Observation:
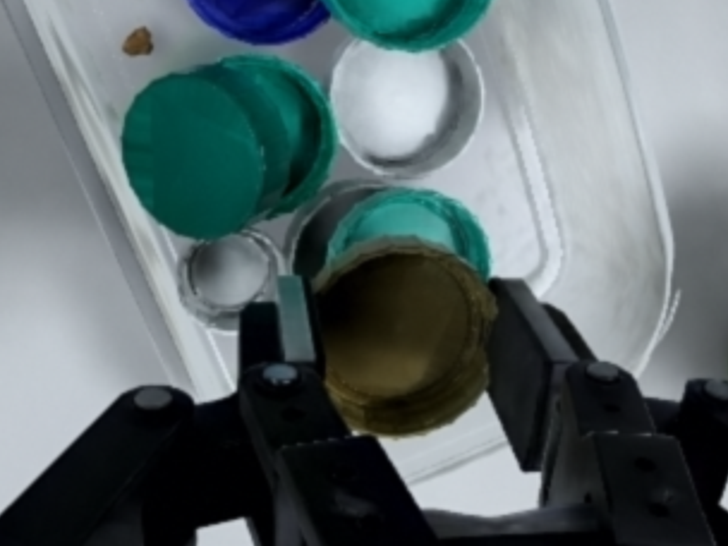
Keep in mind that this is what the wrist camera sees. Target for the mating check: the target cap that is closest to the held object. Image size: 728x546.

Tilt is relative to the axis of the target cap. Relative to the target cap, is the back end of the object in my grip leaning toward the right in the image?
No

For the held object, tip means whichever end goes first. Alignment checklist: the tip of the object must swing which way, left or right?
left

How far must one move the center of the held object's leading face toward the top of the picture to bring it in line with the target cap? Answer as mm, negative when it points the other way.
1.8

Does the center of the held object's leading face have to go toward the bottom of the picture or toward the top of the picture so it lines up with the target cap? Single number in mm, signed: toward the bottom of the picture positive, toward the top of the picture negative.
-1.8

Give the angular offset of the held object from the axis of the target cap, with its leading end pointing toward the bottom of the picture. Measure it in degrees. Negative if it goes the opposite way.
-3

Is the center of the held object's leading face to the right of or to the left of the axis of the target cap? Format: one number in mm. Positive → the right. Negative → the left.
-14.3

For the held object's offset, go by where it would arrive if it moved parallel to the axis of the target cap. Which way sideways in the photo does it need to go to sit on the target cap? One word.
right

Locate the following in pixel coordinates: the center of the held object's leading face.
(393, 325)

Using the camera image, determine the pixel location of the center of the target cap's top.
(415, 276)

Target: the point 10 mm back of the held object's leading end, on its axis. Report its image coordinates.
(401, 345)

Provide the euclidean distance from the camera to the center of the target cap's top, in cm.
20.2 cm

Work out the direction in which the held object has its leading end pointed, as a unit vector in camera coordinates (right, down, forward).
[0.03, -0.37, 0.93]

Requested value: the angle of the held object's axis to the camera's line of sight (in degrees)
24

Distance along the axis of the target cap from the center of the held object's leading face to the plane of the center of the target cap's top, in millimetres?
29.8 mm

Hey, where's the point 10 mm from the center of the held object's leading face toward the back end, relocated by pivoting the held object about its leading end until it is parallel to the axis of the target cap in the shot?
(407, 342)
